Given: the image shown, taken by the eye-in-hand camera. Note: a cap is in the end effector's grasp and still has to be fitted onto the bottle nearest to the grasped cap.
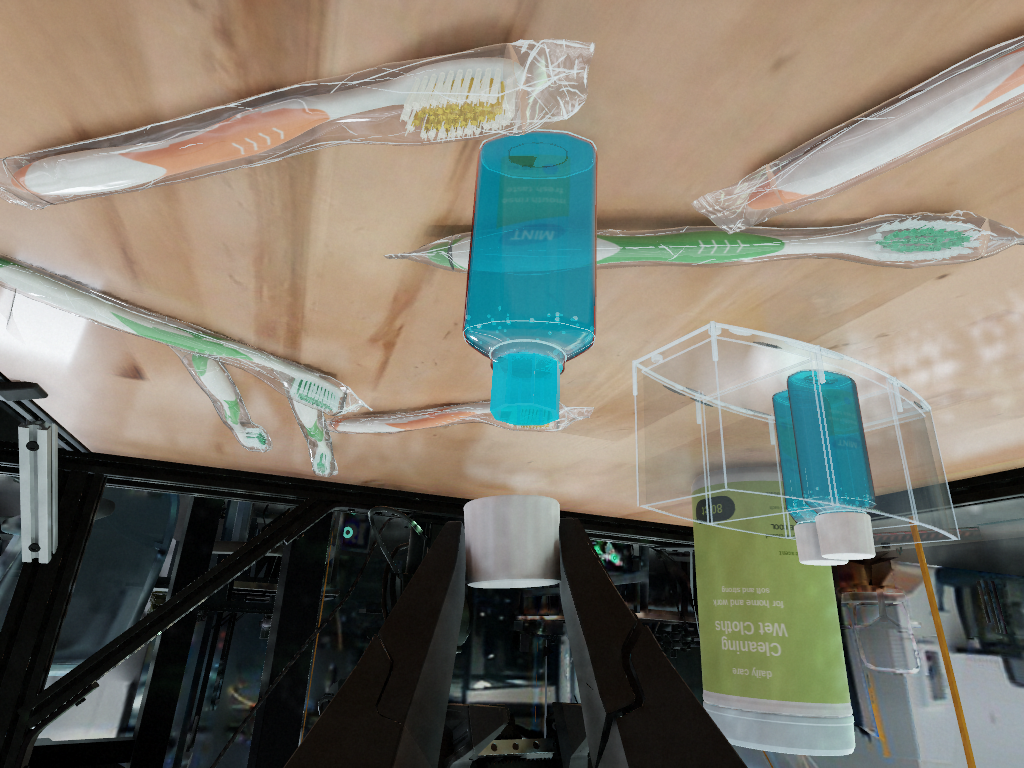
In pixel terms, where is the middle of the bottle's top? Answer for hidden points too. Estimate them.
(524, 415)
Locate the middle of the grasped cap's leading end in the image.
(511, 504)
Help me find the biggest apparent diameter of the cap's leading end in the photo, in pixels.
96
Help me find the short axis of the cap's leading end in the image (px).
20
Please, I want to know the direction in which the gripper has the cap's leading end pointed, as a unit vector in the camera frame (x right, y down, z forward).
[-0.04, -0.92, 0.39]
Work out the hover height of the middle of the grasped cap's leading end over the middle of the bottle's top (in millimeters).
23.0
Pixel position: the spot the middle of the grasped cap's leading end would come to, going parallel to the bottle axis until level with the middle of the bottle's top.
(516, 415)
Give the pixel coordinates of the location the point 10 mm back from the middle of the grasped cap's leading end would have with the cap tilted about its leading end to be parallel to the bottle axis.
(509, 547)
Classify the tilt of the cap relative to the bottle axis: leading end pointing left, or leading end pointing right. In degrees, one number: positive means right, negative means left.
-5
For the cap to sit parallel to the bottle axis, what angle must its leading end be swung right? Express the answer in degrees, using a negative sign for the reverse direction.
+5
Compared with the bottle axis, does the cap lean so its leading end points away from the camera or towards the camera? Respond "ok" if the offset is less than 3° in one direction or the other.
ok
